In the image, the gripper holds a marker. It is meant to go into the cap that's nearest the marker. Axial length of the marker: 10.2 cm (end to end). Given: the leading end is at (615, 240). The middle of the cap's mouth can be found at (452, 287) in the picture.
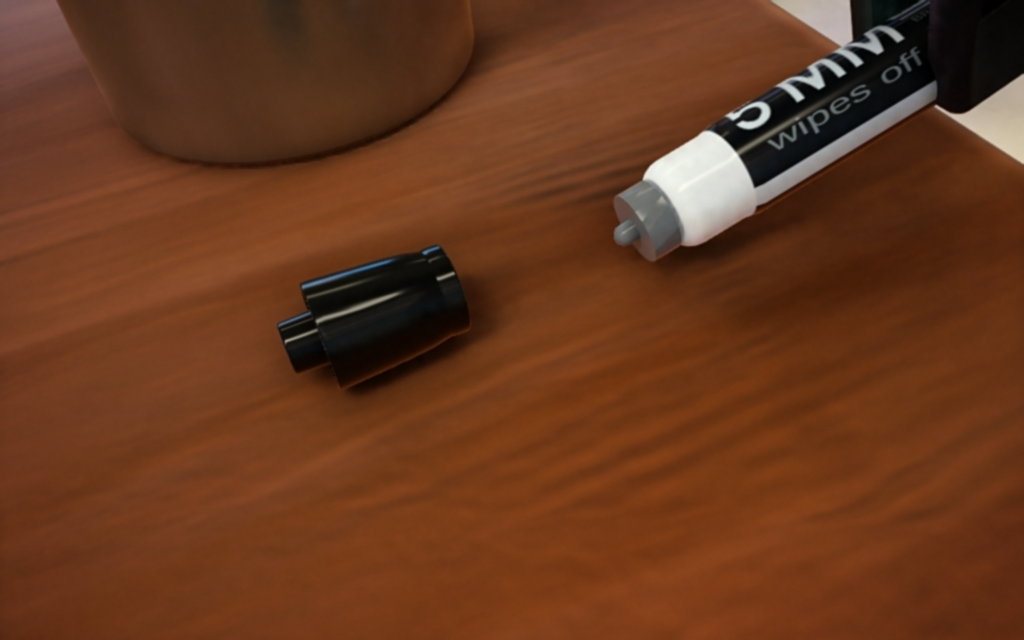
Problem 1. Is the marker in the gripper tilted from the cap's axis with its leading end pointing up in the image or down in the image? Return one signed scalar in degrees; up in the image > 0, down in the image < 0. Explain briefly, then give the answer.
Leading end at (615, 240)
50 mm back along its center line: (853, 97)
If it were straight, that would be at (848, 152)
The difference has a component of 48.5 px up in the image
At about 5.51 px/mm, that's 48.5 / 5.51 = 8.8 mm
Its rear end leans asin(8.8 / 50) = 10° that way, so its leading end points down in the image
Final answer: -10

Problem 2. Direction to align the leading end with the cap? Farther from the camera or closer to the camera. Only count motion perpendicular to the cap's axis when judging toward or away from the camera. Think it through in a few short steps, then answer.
Leading end at (615, 240), cap at (452, 287)
Gap along the axis ≈ 29.1 mm
Pushed straight in, it lands at (460, 299)
Its miss has a component of 2.6 px closer to the camera
Scale that way ≈ 1.17 px/mm
Offset = 2.6 / 1.17 = 2.2 mm
Final answer: farther

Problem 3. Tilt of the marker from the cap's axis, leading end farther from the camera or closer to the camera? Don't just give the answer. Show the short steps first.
Leading end at (615, 240)
50 mm back along its center line: (853, 97)
If it were straight, that would be at (848, 152)
The difference has a component of 29.6 px closer to the camera
At about 3.86 px/mm, that's 29.6 / 3.86 = 7.7 mm
Its rear end leans asin(7.7 / 50) = 9° that way, so its leading end points farther from the camera
Final answer: farther
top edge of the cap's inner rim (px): (437, 247)
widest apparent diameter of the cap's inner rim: 83 px
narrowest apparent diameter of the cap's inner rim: 16 px
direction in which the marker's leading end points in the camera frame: [-0.85, 0.51, -0.08]
